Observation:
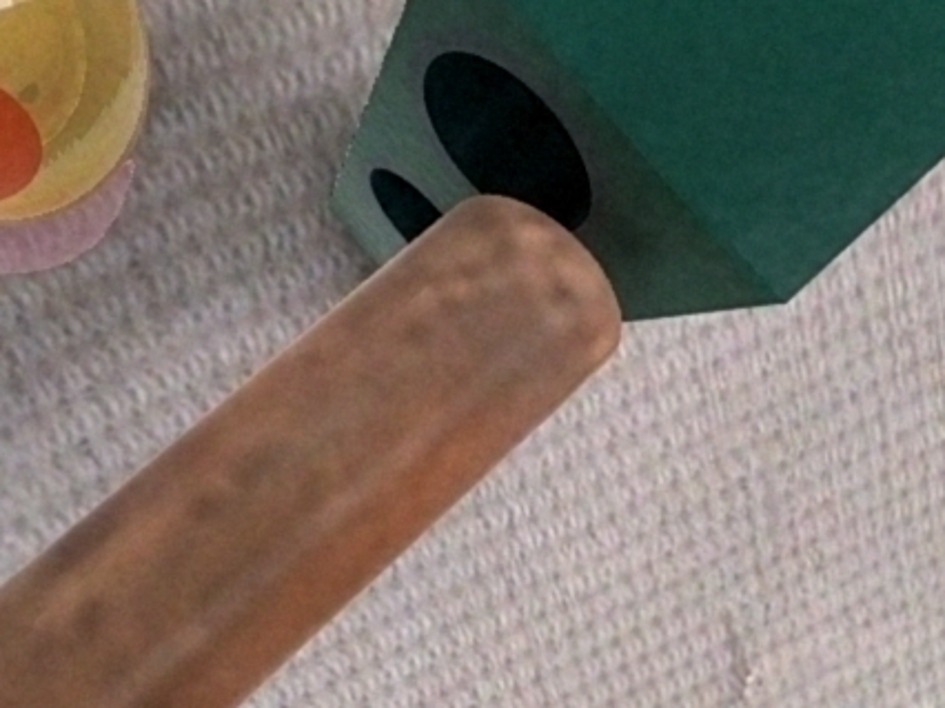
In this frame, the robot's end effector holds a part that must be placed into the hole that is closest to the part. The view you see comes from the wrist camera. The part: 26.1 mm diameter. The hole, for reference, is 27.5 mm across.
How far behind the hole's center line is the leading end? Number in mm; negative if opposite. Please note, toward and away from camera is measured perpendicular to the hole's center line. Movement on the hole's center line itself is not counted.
-1.2
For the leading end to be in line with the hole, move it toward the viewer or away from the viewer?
away
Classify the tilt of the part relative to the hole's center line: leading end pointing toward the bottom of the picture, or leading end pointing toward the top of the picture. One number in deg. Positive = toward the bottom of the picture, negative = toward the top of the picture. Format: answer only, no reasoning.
2
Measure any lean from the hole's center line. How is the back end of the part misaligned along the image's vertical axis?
Tilted up
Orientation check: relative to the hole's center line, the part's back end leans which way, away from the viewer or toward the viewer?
toward
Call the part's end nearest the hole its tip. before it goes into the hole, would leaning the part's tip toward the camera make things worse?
no
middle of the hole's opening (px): (501, 149)
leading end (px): (529, 283)
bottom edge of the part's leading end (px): (601, 363)
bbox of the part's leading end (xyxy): [449, 191, 626, 365]
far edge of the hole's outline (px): (473, 186)
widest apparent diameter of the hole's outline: 223 px
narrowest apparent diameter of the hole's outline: 109 px
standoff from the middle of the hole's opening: 9.5 mm
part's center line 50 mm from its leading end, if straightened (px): (231, 559)
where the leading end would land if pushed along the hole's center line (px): (586, 230)
